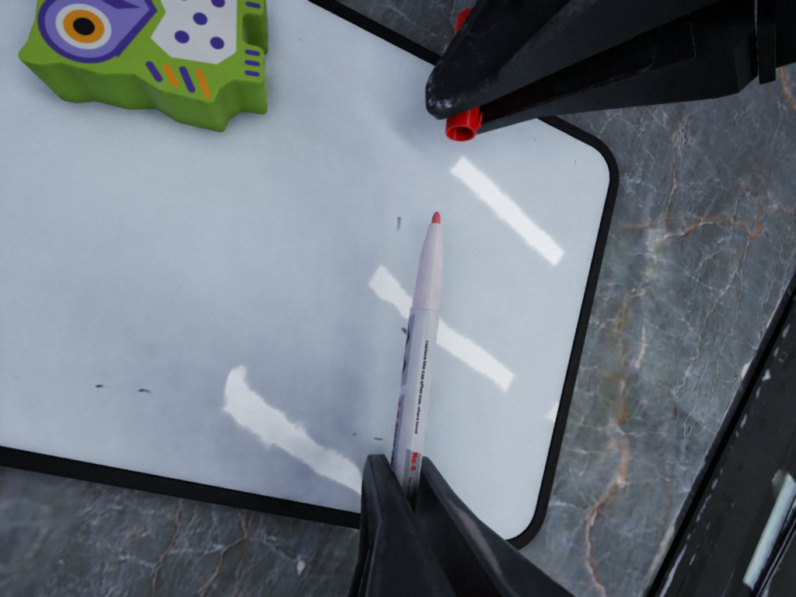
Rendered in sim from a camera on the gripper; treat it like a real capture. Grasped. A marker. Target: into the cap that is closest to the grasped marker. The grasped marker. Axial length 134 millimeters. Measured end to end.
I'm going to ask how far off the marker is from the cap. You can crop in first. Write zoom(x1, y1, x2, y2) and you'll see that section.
zoom(310, 80, 520, 290)
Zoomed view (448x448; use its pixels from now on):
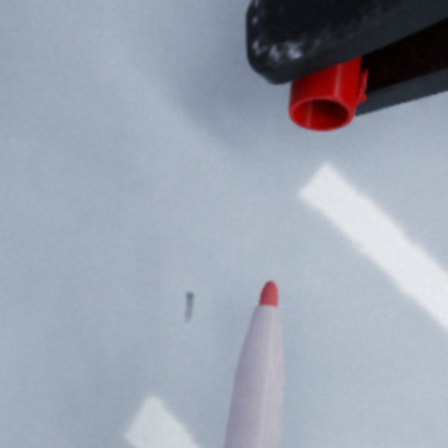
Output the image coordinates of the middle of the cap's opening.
[320, 114]
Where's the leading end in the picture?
[271, 281]
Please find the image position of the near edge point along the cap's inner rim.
[323, 99]
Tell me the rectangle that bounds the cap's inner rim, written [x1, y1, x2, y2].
[293, 99, 349, 129]
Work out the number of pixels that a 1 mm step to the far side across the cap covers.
3.4
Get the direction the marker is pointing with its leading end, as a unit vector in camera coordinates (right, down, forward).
[0.12, -0.99, 0.01]
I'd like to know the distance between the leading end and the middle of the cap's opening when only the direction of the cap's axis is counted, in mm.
27.8 mm
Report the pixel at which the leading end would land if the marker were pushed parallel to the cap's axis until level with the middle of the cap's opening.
[289, 112]
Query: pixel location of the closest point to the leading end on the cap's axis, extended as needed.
[302, 284]
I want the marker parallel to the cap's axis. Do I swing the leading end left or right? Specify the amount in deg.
Left, 1°
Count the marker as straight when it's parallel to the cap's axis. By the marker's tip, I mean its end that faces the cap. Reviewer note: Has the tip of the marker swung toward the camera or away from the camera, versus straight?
The tip has swung 4° toward the camera.
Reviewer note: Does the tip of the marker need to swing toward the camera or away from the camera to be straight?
The tip needs to swing 4° away from the camera.
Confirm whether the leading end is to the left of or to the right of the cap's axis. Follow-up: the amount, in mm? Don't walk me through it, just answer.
Left, 4.9 mm
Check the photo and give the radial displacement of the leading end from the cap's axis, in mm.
5.0 mm
